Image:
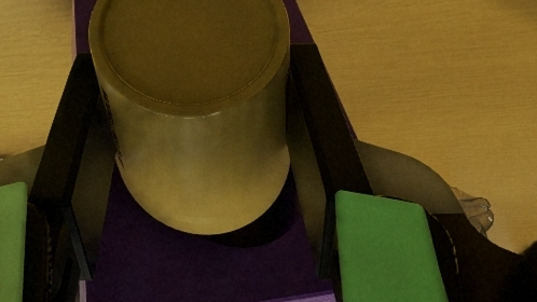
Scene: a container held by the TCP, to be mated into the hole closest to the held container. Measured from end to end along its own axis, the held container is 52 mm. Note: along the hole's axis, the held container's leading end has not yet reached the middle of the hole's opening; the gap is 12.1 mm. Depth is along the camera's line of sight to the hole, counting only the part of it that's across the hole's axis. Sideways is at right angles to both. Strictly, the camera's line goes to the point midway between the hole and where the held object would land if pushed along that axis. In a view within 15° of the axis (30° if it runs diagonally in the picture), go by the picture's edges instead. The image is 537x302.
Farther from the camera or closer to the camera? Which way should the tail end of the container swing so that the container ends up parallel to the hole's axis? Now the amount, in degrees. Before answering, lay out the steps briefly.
Leading end at (200, 136)
50 mm back along its center line: (186, 20)
If it were straight, that would be at (253, 17)
The difference has a component of 28.1 px closer to the camera
At about 4.04 px/mm, that's 28.1 / 4.04 = 7.0 mm
Its tail end leans asin(7.0 / 50) = 8° that way, so its leading end points farther from the camera
Answer: 8° farther
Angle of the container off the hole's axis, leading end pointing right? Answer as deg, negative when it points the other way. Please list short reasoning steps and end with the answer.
Leading end at (200, 136)
50 mm back along its center line: (186, 20)
If it were straight, that would be at (253, 17)
The difference has a component of 56.4 px left
At about 5.38 px/mm, that's 56.4 / 5.38 = 10.5 mm
Its tail end leans asin(10.5 / 50) = 12° that way, so its leading end points right
Answer: 12
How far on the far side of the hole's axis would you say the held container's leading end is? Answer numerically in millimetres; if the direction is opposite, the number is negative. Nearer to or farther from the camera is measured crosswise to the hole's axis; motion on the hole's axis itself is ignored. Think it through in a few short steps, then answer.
Leading end at (200, 136), hole at (226, 149)
Gap along the axis ≈ 12.1 mm
Pushed straight in, it lands at (192, 156)
Its miss has a component of 23.1 px closer to the camera
Scale that way ≈ 3.27 px/mm
Offset = 23.1 / 3.27 = 7.1 mm
Answer: -7.1
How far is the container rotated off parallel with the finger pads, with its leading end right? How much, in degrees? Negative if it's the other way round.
0
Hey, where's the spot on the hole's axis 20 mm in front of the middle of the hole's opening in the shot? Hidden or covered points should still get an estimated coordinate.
(245, 116)
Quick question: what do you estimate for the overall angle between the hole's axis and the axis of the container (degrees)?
15
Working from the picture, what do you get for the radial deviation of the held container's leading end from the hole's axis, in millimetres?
10.5
